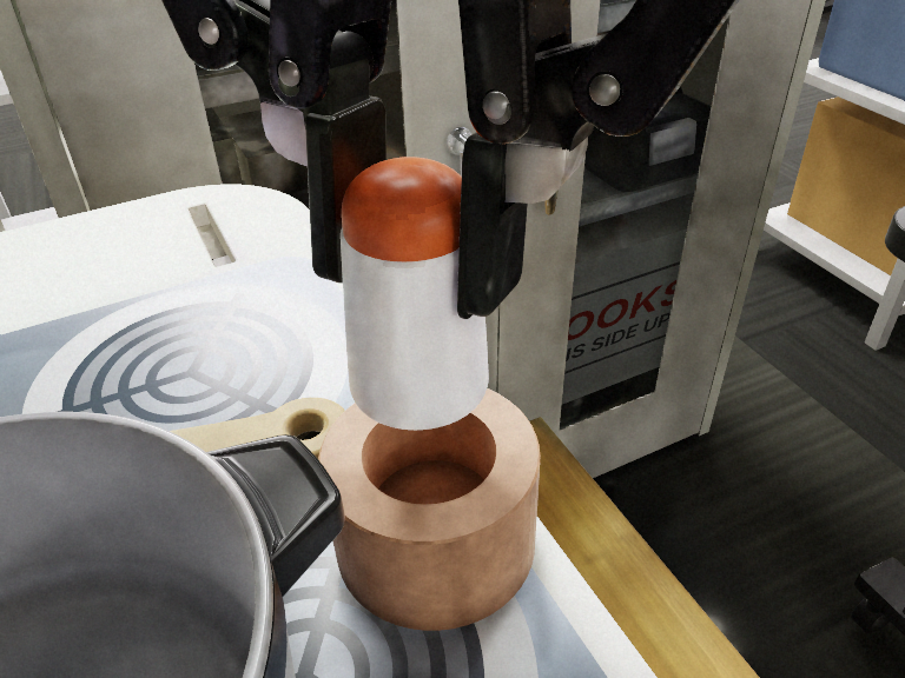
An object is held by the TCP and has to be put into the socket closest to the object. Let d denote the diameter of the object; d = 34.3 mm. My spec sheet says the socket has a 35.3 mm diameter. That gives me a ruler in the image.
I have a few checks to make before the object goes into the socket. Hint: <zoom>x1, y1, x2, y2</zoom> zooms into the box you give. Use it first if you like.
<zoom>120, 0, 630, 510</zoom>
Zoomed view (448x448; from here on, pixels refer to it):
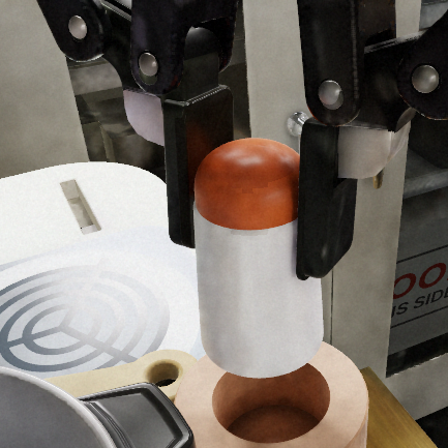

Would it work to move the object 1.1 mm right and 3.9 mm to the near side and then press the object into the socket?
Yes. It's already straight, so go ahead.

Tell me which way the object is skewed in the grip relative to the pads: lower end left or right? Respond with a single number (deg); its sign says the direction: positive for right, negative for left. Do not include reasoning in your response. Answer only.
0

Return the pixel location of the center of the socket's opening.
[271, 396]

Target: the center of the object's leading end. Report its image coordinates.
[262, 338]

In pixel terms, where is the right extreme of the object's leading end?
[322, 334]

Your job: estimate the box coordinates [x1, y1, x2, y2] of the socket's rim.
[211, 355, 330, 443]

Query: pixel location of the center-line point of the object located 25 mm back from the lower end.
[258, 267]

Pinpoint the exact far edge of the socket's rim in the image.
[267, 355]

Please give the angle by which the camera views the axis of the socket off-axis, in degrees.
43 deg

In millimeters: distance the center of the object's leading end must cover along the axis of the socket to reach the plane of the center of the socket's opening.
19.7 mm

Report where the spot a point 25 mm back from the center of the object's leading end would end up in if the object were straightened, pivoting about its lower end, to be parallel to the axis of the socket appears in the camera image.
[256, 267]

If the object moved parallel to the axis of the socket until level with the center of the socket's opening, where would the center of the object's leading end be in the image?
[266, 386]
